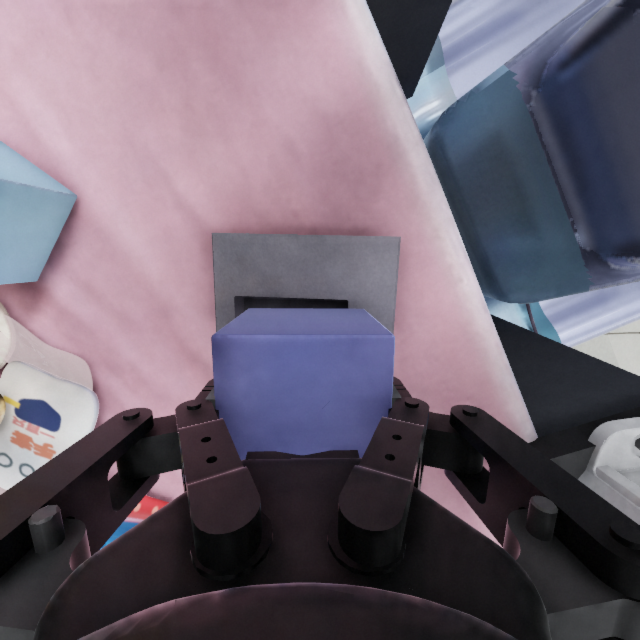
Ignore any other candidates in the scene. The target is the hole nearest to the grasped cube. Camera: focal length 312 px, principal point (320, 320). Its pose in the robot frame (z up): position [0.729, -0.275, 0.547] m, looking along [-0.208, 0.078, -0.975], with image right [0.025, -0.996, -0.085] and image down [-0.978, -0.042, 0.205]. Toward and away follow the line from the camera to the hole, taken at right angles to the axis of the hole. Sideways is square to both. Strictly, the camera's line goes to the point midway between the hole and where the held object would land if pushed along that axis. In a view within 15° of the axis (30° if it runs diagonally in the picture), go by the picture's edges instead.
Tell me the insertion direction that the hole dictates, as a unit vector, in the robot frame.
[0.00, 0.00, -1.00]
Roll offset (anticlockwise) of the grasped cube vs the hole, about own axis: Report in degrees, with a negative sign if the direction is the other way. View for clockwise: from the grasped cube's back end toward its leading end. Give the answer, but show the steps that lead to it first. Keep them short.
Across its leading end, its midline runs from (249, 367) to (362, 367)
Matched to the hole, that would run from (249, 367) to (362, 368)
So it's rolled about 1° anticlockwise
Answer: +1
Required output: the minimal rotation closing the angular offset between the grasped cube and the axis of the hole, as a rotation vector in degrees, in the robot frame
[-7, -2, 0]
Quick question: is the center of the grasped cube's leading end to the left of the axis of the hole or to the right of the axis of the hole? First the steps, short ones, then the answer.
Leading end at (306, 367), hole at (290, 356)
Gap along the axis ≈ 6.3 mm
Pushed straight in, it lands at (307, 364)
Its miss has a component of 19.2 px to the right
Scale that way ≈ 1.63 px/mm
Offset = 19.2 / 1.63 = 11.8 mm
Answer: Right
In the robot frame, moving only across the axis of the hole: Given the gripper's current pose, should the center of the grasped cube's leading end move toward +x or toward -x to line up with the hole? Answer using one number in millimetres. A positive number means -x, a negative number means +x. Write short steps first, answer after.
Move to the right ≈ -11.7 mm, along [-0.38, -0.92, 0.00]
Move further from the camera ≈ 0.3 mm, along [-0.92, 0.38, 0.00]
x: -11.7 × -0.38 + 0.3 × -0.92 = 4.2 mm
Answer: -4.2
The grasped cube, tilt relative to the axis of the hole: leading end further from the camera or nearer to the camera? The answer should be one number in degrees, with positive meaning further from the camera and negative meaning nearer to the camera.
+4
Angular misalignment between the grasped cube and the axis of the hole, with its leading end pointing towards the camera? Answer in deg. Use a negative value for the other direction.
-4
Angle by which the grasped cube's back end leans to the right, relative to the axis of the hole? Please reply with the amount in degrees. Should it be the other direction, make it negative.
+5
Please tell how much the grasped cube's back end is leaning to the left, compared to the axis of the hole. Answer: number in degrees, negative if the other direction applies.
-5
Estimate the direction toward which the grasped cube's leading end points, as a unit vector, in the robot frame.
[-0.03, 0.11, -0.99]
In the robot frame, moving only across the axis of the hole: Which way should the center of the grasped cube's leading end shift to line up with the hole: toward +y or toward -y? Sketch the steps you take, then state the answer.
Move to the right ≈ -11.7 mm, along [-0.38, -0.92, 0.00]
Move further from the camera ≈ 0.3 mm, along [-0.92, 0.38, 0.00]
y: -11.7 × -0.92 + 0.3 × 0.38 = 10.9 mm
Answer: +y
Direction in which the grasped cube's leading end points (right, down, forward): [-0.03, -0.18, 0.98]
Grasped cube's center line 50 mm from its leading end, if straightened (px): (292, 408)
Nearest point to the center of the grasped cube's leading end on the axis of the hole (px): (288, 360)
